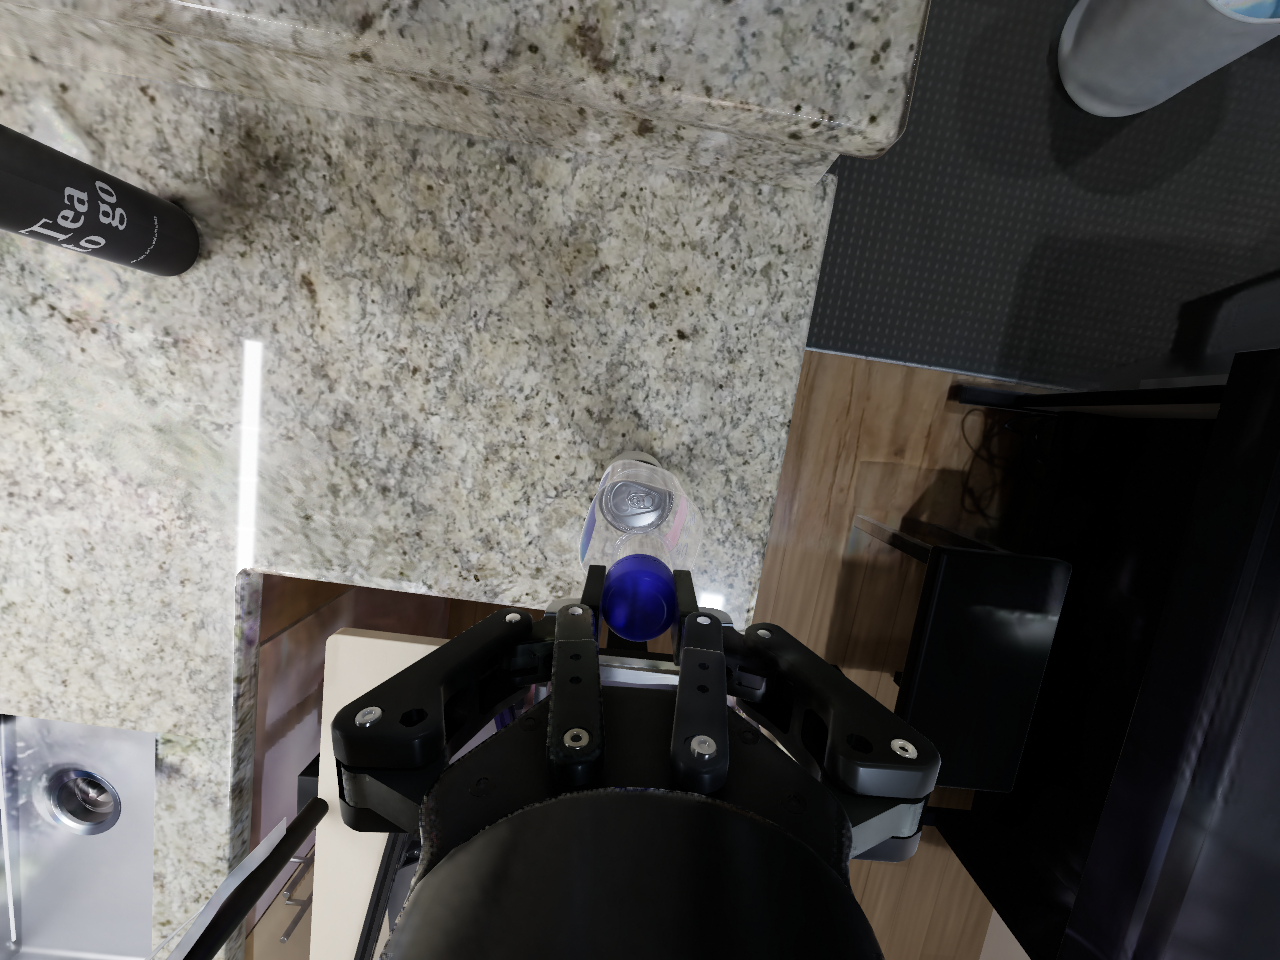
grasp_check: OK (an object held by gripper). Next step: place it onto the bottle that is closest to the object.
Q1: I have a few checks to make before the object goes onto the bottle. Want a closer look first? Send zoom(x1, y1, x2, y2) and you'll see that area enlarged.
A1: zoom(590, 510, 720, 640)
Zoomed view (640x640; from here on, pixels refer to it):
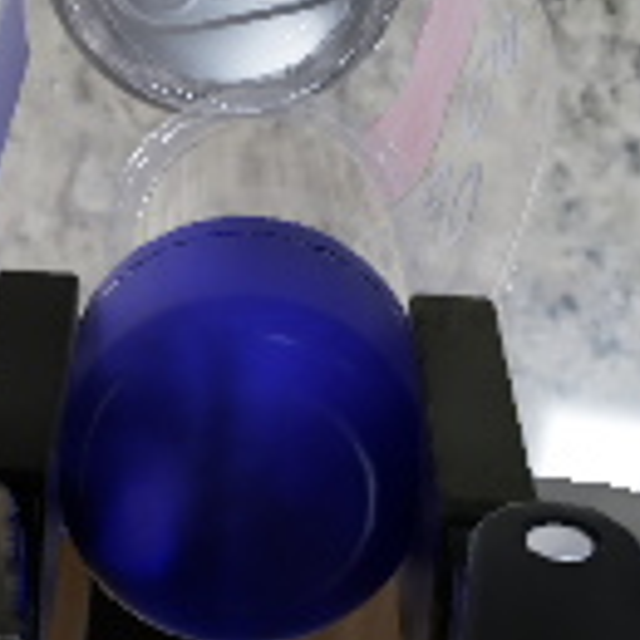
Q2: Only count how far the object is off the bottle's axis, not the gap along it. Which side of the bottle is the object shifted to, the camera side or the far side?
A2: The far side, 1.6 mm.
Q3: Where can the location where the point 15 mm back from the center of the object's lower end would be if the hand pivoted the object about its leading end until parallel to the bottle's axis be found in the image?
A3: (248, 453)
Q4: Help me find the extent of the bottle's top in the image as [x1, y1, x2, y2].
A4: [130, 185, 412, 455]
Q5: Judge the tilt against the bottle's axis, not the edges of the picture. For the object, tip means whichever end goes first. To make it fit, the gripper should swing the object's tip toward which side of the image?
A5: Left
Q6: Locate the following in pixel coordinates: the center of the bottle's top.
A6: (271, 321)
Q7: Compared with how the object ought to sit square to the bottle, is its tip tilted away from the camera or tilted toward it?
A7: Toward it
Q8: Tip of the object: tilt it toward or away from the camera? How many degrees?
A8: Away, 3°
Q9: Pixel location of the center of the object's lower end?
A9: (244, 382)
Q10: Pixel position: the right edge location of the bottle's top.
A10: (412, 309)
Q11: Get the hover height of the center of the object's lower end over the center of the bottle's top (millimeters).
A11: 10.0
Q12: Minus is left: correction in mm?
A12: 2.8 mm
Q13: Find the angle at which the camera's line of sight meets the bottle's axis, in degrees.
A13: 20
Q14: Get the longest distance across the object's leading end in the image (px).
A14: 357
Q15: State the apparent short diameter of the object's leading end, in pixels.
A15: 330
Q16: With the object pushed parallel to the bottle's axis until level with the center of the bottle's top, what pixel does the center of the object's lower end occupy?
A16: (241, 341)
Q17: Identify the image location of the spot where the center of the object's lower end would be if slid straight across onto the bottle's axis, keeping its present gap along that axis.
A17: (275, 361)
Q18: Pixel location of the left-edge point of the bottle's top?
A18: (130, 332)
